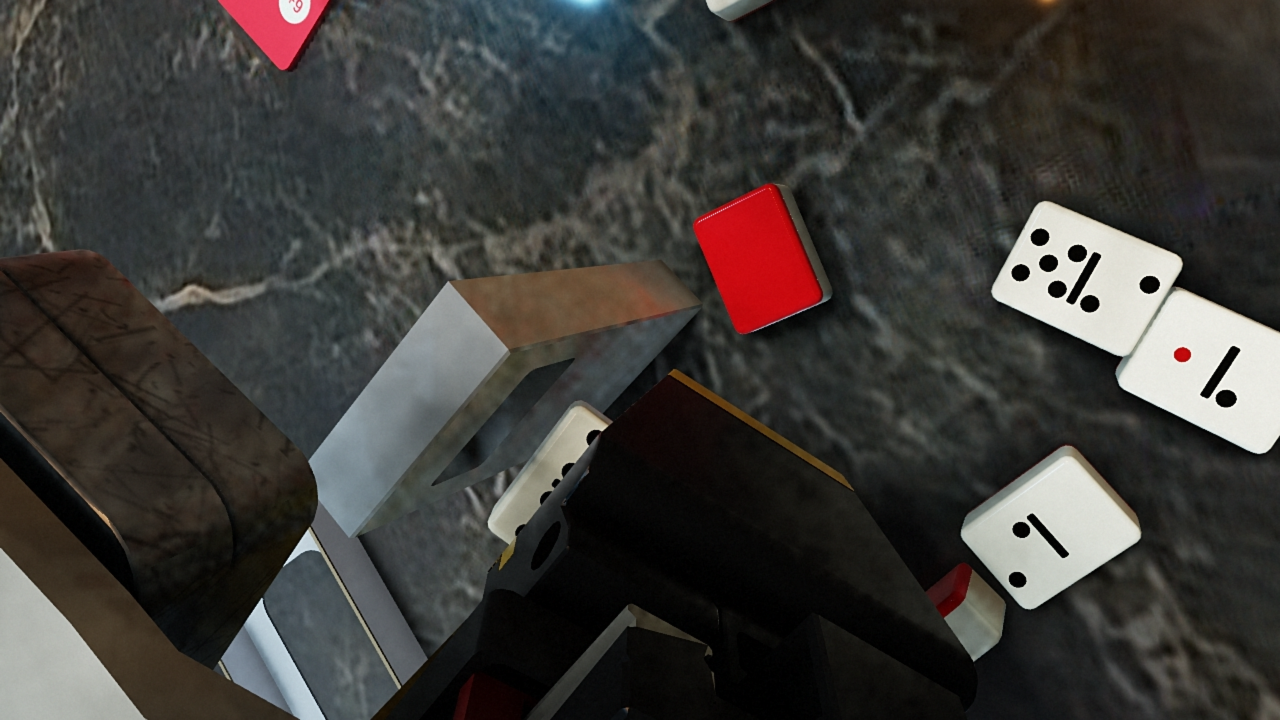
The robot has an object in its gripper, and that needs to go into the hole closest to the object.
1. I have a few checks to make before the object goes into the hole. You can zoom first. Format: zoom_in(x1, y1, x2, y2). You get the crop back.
zoom_in(320, 250, 650, 580)
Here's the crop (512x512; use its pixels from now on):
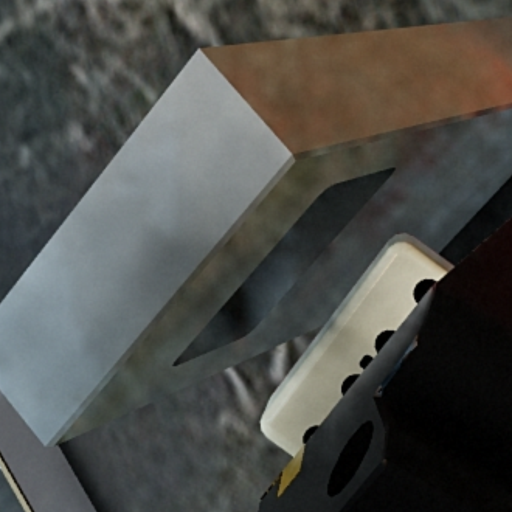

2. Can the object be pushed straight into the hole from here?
No. Tilt the object's tail end 13° to the left and 14° toward the viewer, pivoting on its leading end. Turn it 22° anticlockwise, as seen from its tail end. Then push it straight in.

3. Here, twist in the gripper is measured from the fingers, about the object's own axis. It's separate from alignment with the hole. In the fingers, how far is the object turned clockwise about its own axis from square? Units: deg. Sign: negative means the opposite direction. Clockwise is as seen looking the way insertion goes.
22
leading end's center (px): x=328, y=323
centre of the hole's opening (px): x=284, y=266
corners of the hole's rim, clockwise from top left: x=327, y=186, x=399, y=165, x=248, y=335, x=167, y=369
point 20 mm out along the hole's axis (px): x=389, y=387
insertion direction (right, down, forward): [-0.66, -0.72, 0.19]
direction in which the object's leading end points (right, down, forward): [-0.80, -0.60, -0.08]
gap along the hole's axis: 9 mm
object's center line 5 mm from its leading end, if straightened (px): x=354, y=353
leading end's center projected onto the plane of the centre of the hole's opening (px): x=281, y=269
